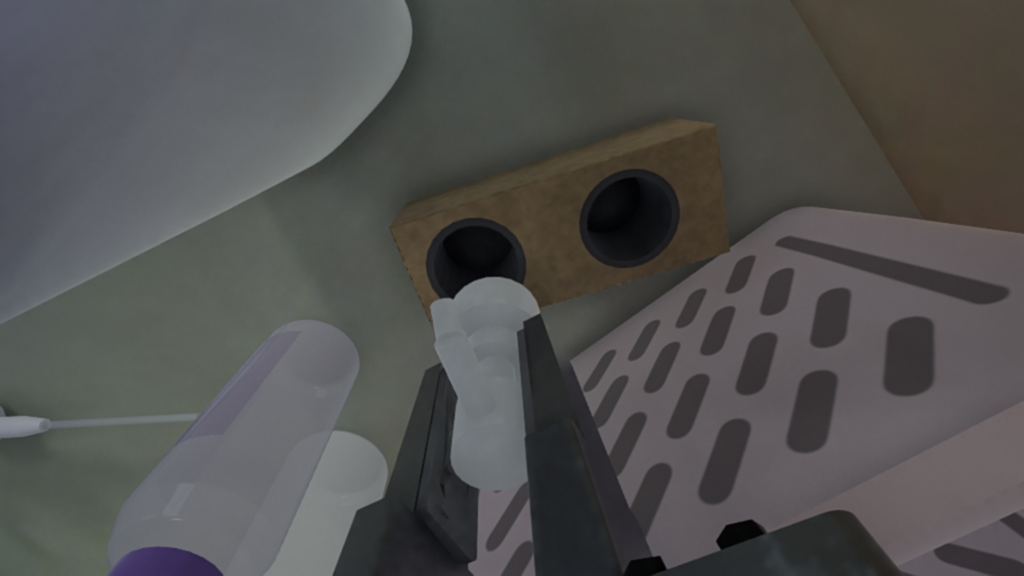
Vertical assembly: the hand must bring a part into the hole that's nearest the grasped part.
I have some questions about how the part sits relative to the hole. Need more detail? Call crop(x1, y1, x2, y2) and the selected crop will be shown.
crop(240, 140, 630, 530)
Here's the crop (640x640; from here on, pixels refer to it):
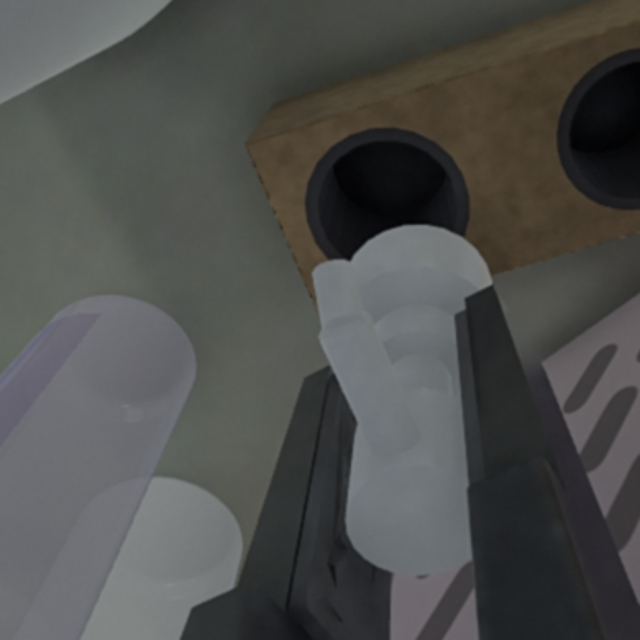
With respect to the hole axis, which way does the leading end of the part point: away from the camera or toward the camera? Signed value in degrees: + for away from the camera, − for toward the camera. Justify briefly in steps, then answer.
If it were straight, the part would be seen about 27° from end-on
It's seen about 27° from end-on
Its rear end leans 27 - 27 = 0°
Answer: 0
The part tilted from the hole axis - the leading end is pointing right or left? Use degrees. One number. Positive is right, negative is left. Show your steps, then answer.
Leading end at (417, 292)
50 mm back along its center line: (415, 506)
If it were straight, that would be at (427, 510)
The difference has a component of 12.4 px left
At about 9.52 px/mm, that's 12.4 / 9.52 = 1.3 mm
Its rear end leans asin(1.3 / 50) = 1° that way, so its leading end points right
Answer: 1
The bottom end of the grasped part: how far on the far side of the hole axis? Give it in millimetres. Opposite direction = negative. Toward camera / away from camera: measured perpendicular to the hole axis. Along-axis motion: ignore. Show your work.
Leading end at (417, 292), hole at (388, 209)
Gap along the axis ≈ 23.2 mm
Pushed straight in, it lands at (415, 237)
Its miss has a component of 28.8 px away from the camera
Scale that way ≈ 4.78 px/mm
Offset = 28.8 / 4.78 = 6.0 mm
Answer: 6.0
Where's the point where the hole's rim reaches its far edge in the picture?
(388, 272)
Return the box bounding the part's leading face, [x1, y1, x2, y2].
[342, 222, 491, 356]
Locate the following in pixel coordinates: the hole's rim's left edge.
(316, 209)
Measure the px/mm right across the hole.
5.2
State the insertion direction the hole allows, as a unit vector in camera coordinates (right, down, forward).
[-0.06, -0.40, 0.92]
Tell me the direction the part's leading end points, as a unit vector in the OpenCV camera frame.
[-0.03, -0.39, 0.92]
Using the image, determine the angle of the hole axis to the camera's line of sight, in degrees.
21°
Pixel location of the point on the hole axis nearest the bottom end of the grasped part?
(385, 259)
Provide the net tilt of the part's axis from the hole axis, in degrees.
2°
